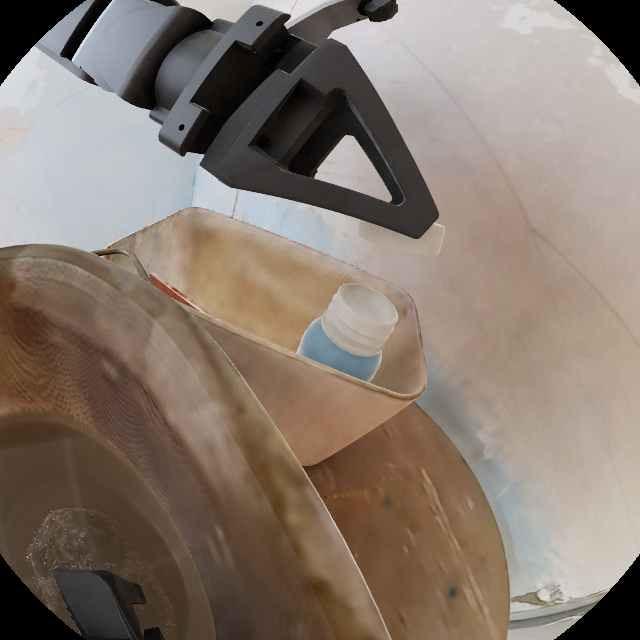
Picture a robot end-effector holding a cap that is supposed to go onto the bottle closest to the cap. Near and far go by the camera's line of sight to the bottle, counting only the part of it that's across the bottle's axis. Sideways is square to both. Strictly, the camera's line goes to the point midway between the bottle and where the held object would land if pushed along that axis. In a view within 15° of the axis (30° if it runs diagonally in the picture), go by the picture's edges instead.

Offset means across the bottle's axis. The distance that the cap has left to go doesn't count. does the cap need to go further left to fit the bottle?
no
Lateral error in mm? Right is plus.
-2.0 mm
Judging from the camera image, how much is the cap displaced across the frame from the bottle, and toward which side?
2.0 mm toward the left
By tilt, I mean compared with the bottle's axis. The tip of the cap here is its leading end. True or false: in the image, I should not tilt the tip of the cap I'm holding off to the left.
False
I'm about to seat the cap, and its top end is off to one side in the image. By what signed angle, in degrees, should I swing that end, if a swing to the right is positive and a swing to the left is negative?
15°
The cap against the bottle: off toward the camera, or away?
away
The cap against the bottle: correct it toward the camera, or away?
toward the camera
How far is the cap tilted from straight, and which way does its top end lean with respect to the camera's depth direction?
6 degrees, top end away from the camera
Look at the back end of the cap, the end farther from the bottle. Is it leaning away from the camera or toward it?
Away
